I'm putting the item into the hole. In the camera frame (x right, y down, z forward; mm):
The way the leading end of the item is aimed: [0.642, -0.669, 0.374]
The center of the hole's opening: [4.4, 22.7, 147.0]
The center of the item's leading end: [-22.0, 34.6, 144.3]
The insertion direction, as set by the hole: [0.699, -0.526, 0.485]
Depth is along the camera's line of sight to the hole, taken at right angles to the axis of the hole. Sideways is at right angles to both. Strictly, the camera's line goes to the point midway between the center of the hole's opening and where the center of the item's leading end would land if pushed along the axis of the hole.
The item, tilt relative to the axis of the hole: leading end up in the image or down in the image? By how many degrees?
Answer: 8° up

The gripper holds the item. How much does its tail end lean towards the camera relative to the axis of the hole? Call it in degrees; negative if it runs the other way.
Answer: -8

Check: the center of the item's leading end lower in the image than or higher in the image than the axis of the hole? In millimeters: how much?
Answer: 7.7 mm higher

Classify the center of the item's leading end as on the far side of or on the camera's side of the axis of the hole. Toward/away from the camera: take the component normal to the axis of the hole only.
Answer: far side
